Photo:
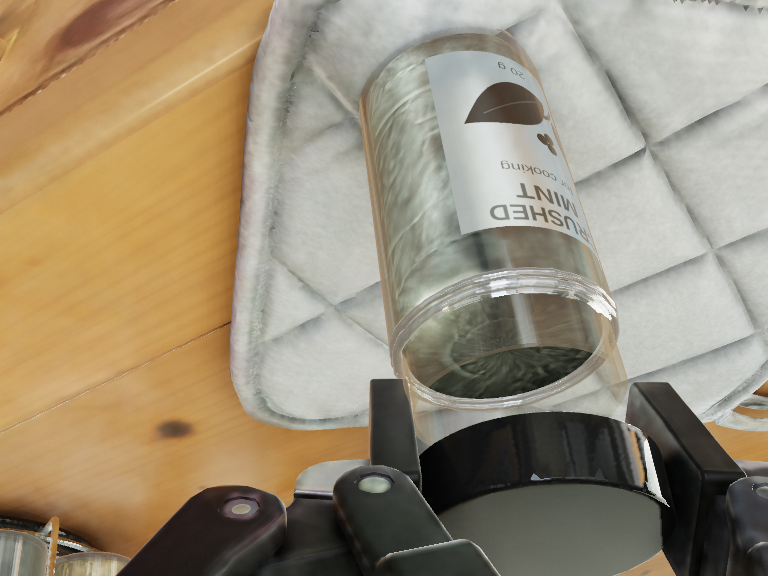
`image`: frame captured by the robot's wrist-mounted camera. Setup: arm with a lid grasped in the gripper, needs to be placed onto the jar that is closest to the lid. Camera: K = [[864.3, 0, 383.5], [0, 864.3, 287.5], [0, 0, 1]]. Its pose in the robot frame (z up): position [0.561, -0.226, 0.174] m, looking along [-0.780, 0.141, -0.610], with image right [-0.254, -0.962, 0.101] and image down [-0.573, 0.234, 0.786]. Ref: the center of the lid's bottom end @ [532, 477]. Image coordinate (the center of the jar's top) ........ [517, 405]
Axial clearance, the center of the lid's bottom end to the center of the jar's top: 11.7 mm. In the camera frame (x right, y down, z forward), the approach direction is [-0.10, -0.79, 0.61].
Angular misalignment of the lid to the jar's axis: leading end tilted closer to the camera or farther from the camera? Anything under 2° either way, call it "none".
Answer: farther
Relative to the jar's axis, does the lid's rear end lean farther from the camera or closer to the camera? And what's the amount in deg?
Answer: closer, 3°
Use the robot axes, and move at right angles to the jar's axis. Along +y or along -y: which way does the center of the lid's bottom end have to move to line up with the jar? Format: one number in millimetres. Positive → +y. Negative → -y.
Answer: -0.3
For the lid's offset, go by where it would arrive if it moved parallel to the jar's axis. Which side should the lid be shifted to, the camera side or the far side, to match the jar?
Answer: The camera side, 5.5 mm.
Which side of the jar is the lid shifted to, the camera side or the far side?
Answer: The far side, 5.5 mm.
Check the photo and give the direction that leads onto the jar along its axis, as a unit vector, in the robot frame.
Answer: [0.00, 0.00, -1.00]
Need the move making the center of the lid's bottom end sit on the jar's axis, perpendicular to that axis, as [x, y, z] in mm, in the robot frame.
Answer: [5.5, -0.3, 0.0]
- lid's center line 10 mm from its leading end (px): [540, 530]
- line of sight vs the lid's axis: 63°
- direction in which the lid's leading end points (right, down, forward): [-0.02, -0.77, 0.64]
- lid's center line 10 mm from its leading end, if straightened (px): [544, 530]
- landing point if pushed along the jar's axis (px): [519, 419]
